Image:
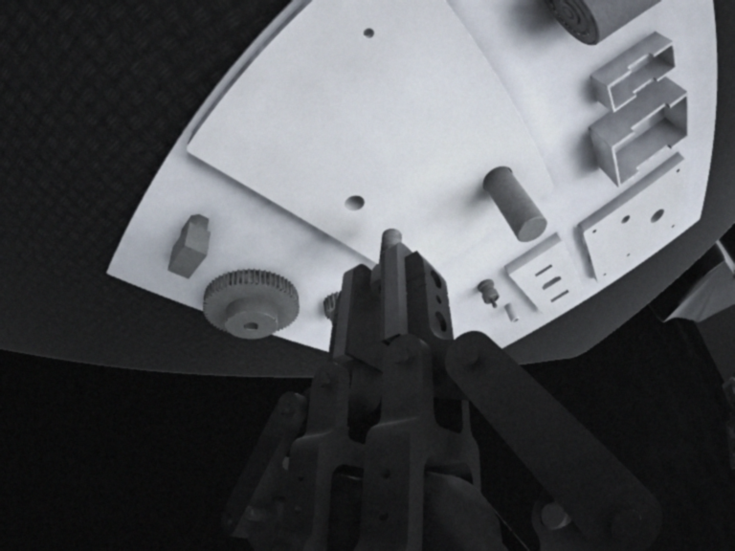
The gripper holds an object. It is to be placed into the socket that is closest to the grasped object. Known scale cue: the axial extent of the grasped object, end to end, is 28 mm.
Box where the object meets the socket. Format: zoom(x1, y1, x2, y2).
zoom(330, 140, 460, 270)
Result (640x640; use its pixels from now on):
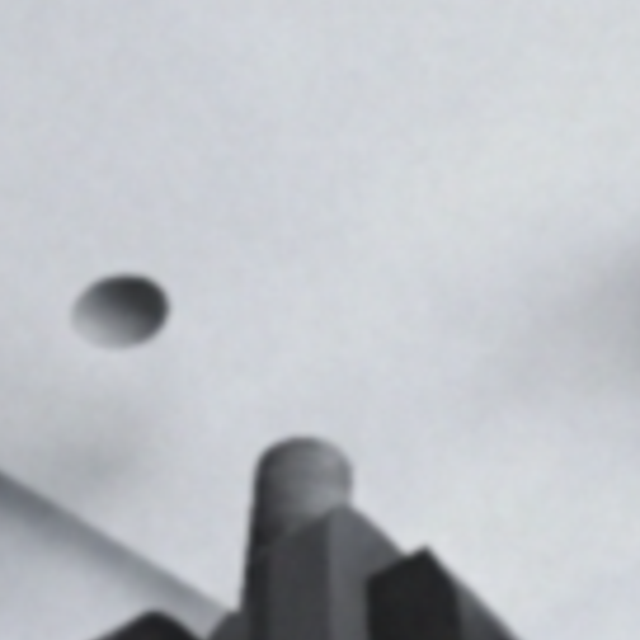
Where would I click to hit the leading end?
(304,472)
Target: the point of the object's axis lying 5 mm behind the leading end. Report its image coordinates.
(300,514)
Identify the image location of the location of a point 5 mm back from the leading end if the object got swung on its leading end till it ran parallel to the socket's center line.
(319,516)
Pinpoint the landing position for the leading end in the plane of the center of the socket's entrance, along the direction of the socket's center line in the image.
(237,278)
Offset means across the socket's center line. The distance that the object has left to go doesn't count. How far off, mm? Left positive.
-11.3 mm
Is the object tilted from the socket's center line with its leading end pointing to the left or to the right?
Right
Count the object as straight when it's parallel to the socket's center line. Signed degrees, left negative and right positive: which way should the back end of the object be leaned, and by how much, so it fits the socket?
+16.4°
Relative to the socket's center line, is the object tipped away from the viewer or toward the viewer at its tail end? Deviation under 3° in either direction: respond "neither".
Toward
